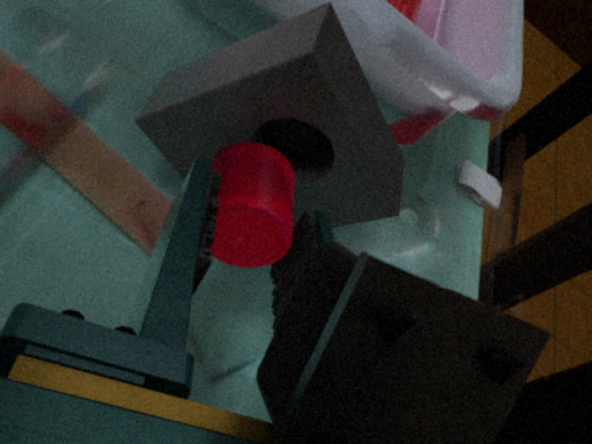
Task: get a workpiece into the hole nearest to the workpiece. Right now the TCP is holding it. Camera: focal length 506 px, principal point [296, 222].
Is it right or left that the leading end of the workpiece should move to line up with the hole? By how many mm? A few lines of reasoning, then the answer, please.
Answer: Leading end at [252, 175], hole at [291, 152]
Gap along the axis ≈ 15.7 mm
Pushed straight in, it lands at [263, 145]
Its miss has a component of 28.8 px left
Scale that way ≈ 2.82 px/mm
Offset = 28.8 / 2.82 = 10.2 mm
So: 10.2 mm right
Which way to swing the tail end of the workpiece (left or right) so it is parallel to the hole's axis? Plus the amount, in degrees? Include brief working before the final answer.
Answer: Leading end at [252, 175]
20 mm back along its center line: [245, 218]
If it were straight, that would be at [235, 218]
The difference has a component of 9.5 px right
At about 3.24 px/mm, that's 9.5 / 3.24 = 2.9 mm
Its tail end leans asin(2.9 / 20) = 8° that way, so its leading end points left
So: 8° left
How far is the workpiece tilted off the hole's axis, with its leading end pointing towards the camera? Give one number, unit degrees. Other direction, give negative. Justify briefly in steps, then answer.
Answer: Leading end at [252, 175]
20 mm back along its center line: [245, 218]
If it were straight, that would be at [235, 218]
The difference has a component of 3.2 px closer to the camera
At about 2.01 px/mm, that's 3.2 / 2.01 = 1.6 mm
Its tail end leans asin(1.6 / 20) = 5° that way, so its leading end points farther from the camera
So: -5
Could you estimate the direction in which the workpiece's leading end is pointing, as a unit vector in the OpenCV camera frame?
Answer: [0.05, -0.73, 0.68]
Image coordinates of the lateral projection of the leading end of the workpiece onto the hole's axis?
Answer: [281, 183]
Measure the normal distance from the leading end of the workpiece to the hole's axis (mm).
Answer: 10.3
